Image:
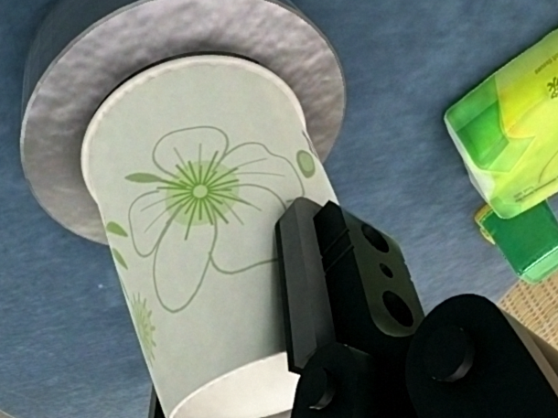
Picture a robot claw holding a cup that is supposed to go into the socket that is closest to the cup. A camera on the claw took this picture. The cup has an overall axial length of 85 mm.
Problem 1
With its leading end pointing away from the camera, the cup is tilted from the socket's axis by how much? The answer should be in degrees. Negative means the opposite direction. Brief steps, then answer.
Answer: Leading end at (195,157)
50 mm back along its center line: (238,275)
If it were straight, that would be at (243,281)
The difference has a component of 6.5 px closer to the camera
At about 1.84 px/mm, that's 6.5 / 1.84 = 3.5 mm
Its tail end leans asin(3.5 / 50) = 4° that way, so its leading end points farther from the camera
Final answer: +4
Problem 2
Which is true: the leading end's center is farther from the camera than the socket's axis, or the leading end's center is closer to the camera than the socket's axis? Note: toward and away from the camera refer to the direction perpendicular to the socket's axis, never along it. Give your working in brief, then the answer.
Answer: Leading end at (195,157), socket at (193,147)
Gap along the axis ≈ 9.4 mm
Pushed straight in, it lands at (188,139)
Its miss has a component of 8.3 px closer to the camera
Scale that way ≈ 2.08 px/mm
Offset = 8.3 / 2.08 = 4.0 mm
Final answer: Closer
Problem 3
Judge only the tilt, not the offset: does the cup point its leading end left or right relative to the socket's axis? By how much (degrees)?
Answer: Right, 1 deg
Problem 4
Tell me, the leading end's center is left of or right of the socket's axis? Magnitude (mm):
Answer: Left, 0.5 mm
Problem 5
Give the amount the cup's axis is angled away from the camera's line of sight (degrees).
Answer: 40 deg
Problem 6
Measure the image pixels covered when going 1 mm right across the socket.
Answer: 2.9
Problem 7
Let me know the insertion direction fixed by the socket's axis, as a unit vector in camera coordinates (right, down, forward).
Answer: [-0.29, -0.85, 0.45]
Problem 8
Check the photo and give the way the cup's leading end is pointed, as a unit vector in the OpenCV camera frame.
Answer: [-0.27, -0.82, 0.51]
